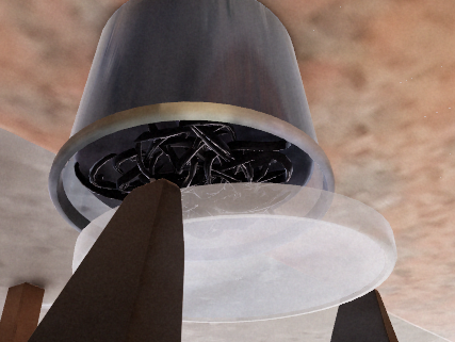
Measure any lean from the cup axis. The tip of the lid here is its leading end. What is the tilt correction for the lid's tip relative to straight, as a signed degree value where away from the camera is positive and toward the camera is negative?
+3°

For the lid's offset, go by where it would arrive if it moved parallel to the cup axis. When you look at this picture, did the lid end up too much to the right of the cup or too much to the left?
right

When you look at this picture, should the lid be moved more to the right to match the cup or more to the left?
left

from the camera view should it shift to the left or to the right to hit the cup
to the left
